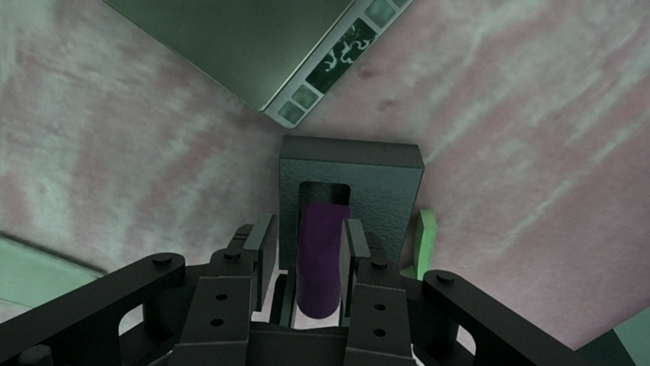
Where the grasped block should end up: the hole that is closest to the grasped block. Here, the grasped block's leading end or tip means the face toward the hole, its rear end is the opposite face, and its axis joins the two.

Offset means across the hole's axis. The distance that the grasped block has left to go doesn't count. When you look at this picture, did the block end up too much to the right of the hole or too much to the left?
right
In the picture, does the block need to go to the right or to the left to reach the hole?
It needs to go to the left.
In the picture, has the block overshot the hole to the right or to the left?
It has overshot to the right.
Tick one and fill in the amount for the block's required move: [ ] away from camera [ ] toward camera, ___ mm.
Toward camera, 5 mm
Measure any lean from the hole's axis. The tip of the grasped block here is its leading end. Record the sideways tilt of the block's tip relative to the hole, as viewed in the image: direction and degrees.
Right, 5°
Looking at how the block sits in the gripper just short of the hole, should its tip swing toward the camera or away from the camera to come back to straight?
Its tip should swing 4° away from the camera.
